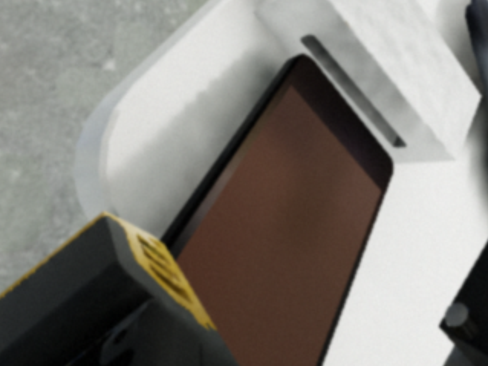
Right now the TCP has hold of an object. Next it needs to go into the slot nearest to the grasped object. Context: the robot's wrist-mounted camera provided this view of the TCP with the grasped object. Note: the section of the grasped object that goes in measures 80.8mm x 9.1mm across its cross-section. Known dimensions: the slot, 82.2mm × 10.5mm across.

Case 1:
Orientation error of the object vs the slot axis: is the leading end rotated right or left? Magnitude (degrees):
left, 2°
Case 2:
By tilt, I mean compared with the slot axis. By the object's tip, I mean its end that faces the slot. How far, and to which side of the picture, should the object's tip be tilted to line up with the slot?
2° to the right
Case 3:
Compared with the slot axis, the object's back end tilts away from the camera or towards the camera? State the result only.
towards
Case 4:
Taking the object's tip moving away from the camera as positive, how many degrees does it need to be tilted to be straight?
-9°
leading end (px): (348, 111)
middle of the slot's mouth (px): (357, 96)
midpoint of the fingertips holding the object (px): (236, 322)
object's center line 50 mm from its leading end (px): (308, 192)
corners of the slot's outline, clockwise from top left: (298, 38), (312, 33), (408, 147), (393, 148)
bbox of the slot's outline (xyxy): [298, 33, 408, 148]
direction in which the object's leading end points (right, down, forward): [0.35, -0.69, 0.64]
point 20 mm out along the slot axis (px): (340, 126)
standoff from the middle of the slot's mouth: 10 mm
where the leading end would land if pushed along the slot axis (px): (357, 96)
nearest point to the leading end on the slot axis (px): (348, 111)
